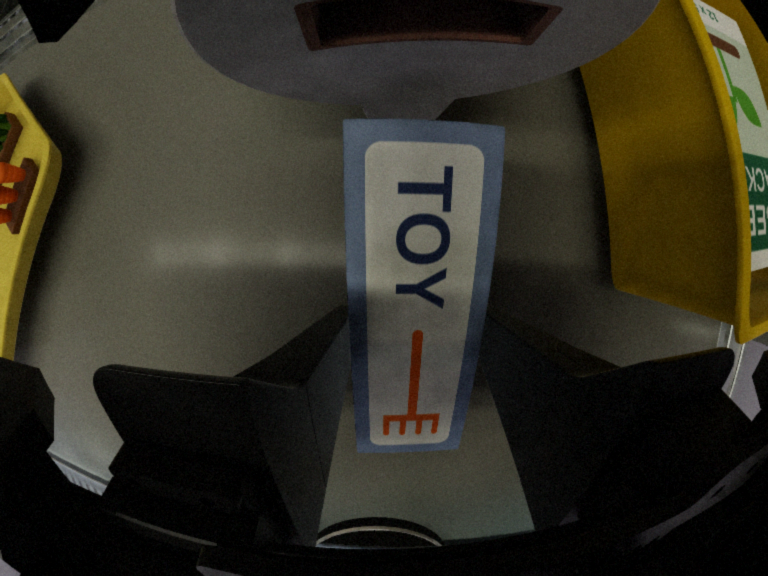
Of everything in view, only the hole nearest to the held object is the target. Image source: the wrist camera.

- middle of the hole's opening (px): (432, 18)
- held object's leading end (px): (423, 120)
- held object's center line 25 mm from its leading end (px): (421, 210)
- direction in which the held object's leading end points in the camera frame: [0.01, -0.91, -0.42]
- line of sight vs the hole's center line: 54°
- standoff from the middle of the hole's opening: 13 mm
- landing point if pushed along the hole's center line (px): (417, 79)
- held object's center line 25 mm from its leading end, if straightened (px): (436, 211)
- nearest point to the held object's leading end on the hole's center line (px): (443, 70)

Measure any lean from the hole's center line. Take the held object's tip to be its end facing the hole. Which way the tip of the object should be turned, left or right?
It should be turned to the left.

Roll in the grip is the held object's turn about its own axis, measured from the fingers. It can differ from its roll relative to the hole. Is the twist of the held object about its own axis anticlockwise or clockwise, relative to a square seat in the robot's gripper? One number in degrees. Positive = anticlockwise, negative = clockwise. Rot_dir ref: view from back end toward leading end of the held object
0

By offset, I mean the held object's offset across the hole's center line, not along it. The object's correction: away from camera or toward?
Toward the camera.

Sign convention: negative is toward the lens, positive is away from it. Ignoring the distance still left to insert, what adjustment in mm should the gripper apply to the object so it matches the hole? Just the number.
-29

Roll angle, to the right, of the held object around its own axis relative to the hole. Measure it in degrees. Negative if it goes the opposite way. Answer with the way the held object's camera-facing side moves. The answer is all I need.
-1

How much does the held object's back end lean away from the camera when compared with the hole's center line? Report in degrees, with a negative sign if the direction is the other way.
15

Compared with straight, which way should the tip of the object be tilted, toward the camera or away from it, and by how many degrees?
Away from the camera, 15°
